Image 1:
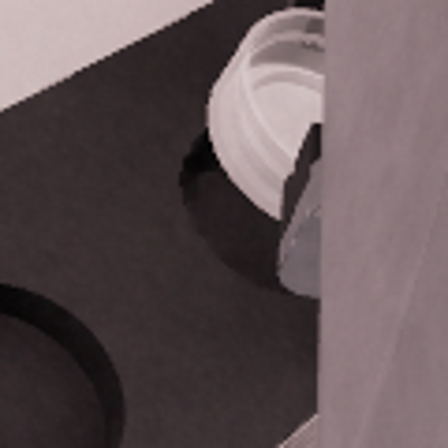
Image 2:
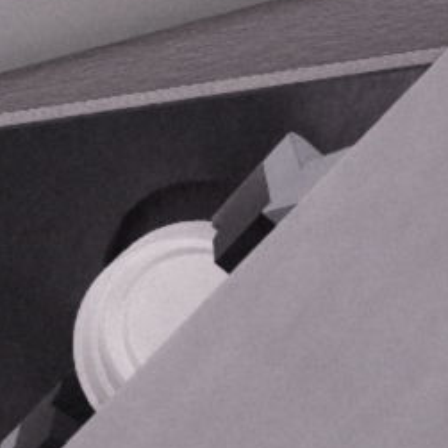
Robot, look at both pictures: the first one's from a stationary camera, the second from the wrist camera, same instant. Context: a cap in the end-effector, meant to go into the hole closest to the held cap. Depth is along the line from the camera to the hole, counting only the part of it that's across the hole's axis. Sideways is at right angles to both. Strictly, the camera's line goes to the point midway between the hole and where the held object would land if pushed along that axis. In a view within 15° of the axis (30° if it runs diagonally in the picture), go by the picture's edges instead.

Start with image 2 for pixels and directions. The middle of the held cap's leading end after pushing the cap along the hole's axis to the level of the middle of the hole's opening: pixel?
(215, 297)
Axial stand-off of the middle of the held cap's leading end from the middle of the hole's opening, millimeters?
12.7 mm
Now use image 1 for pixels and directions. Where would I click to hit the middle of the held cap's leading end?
(301, 148)
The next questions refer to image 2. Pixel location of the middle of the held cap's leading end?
(204, 326)
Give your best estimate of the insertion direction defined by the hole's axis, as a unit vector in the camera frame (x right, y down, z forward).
[0.16, -0.36, 0.92]
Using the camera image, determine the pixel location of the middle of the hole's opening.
(205, 283)
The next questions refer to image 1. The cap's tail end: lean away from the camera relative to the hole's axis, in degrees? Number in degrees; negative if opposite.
0
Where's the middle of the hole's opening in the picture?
(276, 206)
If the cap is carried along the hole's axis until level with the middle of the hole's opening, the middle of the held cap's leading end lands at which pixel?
(261, 198)
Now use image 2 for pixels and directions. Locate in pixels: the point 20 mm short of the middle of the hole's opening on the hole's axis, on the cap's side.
(184, 329)
